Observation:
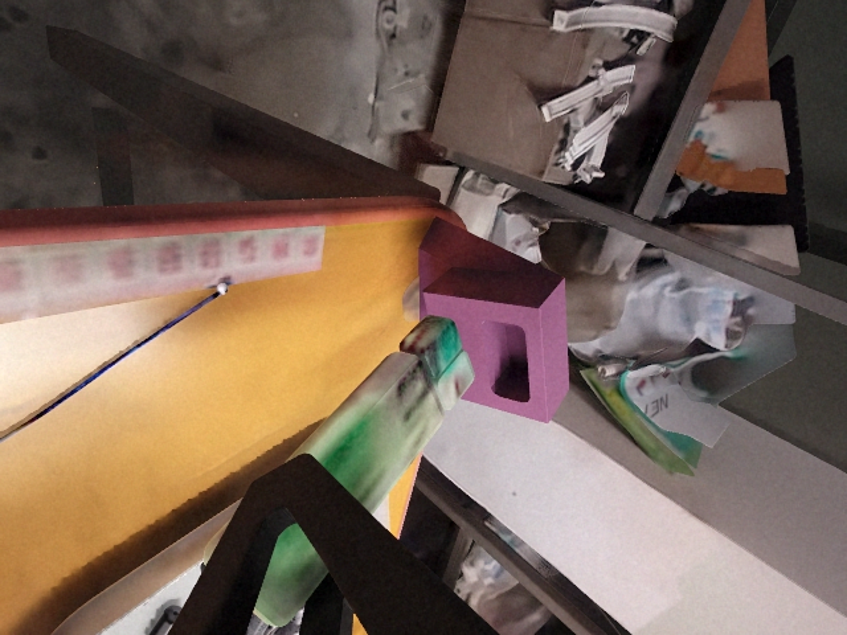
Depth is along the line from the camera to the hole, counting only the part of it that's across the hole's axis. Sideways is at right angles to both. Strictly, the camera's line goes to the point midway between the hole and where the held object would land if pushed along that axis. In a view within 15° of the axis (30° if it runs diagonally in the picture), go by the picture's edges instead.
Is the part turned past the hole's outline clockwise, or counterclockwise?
counterclockwise

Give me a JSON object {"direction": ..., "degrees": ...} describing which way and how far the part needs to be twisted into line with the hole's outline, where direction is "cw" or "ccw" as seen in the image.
{"direction": "cw", "degrees": 3}

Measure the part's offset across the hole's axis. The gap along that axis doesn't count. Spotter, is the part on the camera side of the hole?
Yes

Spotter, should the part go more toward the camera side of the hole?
No

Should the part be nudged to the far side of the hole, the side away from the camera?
Yes

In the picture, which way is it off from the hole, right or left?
left

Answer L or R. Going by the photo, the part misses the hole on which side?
L

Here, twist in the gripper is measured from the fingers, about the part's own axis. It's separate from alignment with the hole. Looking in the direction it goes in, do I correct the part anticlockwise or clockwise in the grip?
anticlockwise

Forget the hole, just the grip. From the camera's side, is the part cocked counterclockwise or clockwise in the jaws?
clockwise

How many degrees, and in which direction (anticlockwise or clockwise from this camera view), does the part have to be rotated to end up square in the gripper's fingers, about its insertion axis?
3°, anticlockwise

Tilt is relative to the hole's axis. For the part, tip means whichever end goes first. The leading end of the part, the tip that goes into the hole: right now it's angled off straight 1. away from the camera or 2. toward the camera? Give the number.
2

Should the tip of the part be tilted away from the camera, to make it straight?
Yes

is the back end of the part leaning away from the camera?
yes
